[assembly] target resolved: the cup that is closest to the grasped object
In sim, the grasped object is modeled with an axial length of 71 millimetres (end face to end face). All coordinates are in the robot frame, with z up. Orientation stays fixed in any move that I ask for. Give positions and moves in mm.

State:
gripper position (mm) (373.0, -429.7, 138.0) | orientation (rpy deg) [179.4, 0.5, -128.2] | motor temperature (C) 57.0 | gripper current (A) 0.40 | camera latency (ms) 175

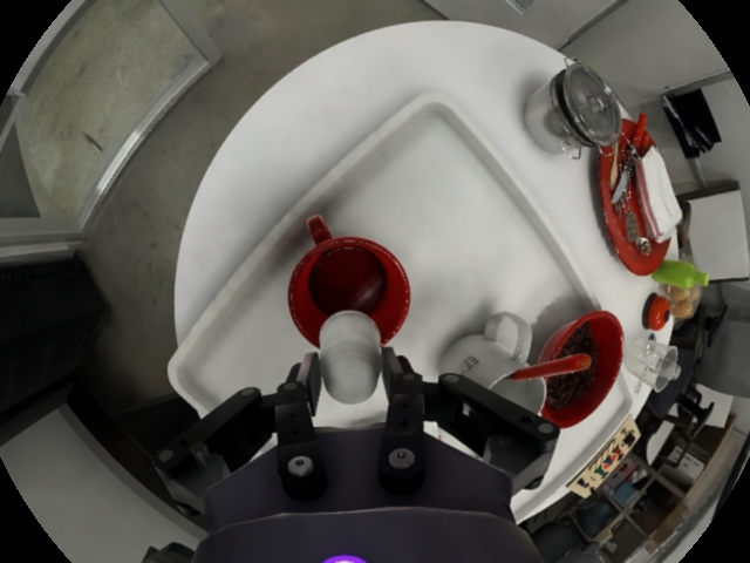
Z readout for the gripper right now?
138.0
